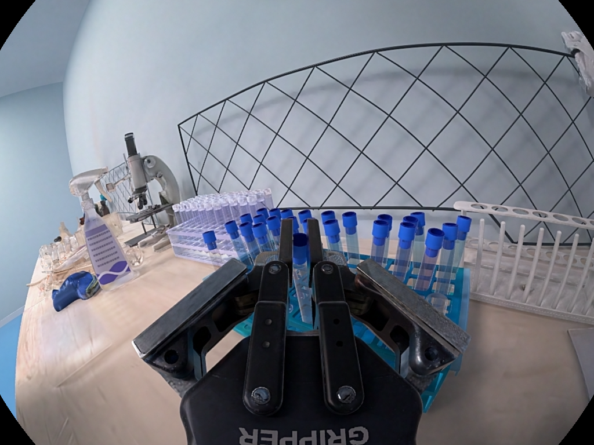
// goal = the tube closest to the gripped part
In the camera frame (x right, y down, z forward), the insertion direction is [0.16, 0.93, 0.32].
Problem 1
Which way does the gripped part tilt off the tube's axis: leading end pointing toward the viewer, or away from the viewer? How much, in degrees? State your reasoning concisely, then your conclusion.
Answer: If it were straight, the gripped part would be seen about 62° from end-on
It's seen about 43° from end-on
Its top leans 62 - 43 = 19° toward the viewer, so its leading end points away from the viewer
Answer: 19° away

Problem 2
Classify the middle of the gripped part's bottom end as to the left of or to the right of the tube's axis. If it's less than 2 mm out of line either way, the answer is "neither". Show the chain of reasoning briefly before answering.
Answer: Leading end at [299, 260], tube at [299, 264]
Gap along the axis ≈ 3.9 mm
Pushed straight in, it lands at [300, 265]
Its miss has a component of 0.7 px to the right
Scale that way ≈ 1.47 px/mm
Offset = 0.7 / 1.47 = 0.5 mm
Answer: neither

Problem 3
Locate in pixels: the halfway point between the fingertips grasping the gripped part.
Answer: [299, 230]

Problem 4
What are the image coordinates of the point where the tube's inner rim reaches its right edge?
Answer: [306, 263]

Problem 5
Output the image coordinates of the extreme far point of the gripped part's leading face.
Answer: [298, 254]

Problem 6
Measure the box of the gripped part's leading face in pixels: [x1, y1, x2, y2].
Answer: [292, 254, 306, 265]

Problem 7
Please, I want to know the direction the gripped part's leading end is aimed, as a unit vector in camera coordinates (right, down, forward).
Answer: [0.00, 0.79, 0.61]

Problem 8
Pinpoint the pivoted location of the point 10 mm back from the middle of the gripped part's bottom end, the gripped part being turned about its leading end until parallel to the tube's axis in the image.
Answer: [297, 246]

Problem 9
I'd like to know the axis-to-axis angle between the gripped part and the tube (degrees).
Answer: 21
